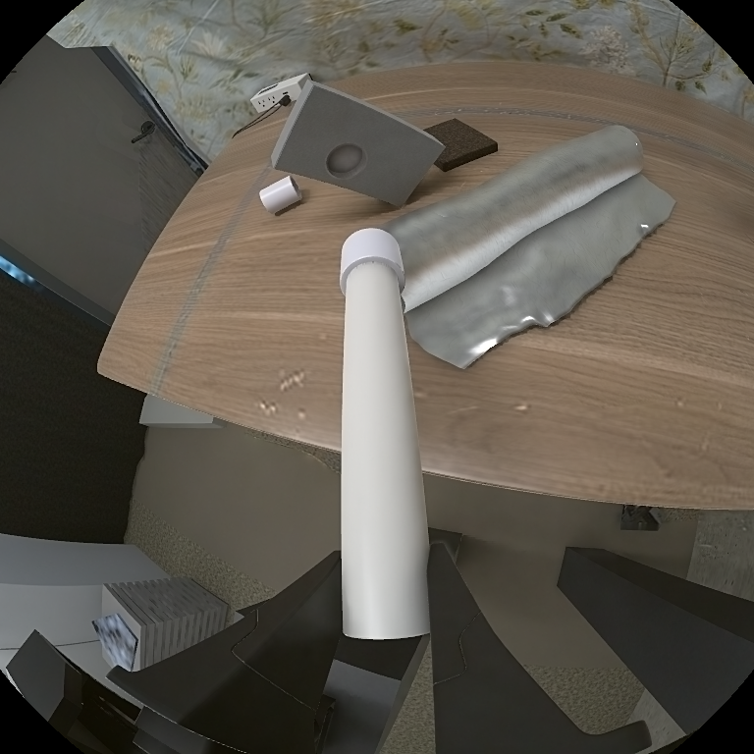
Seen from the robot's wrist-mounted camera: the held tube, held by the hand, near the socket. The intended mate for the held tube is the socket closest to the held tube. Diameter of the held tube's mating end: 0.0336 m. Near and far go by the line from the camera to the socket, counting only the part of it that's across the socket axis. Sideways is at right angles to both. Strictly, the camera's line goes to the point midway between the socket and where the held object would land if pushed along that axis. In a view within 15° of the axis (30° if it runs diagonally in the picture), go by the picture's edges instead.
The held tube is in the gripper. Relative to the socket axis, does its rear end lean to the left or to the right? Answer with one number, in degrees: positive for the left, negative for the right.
10

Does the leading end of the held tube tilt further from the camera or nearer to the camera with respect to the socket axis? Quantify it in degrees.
Further, 15 deg

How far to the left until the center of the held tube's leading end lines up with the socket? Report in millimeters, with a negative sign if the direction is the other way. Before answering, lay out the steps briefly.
Leading end at (370, 252), socket at (346, 161)
Gap along the axis ≈ 120.0 mm
Pushed straight in, it lands at (328, 166)
Its miss has a component of 17.9 px to the left
Scale that way ≈ 1.2 px/mm
Offset = 17.9 / 1.2 = 14.9 mm
=> -14.9

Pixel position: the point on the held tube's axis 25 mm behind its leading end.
(372, 277)

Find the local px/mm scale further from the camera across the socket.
1.0

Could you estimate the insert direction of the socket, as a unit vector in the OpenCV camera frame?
[-0.30, -0.85, 0.42]

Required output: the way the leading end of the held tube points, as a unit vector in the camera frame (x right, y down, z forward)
[-0.04, -0.80, 0.60]
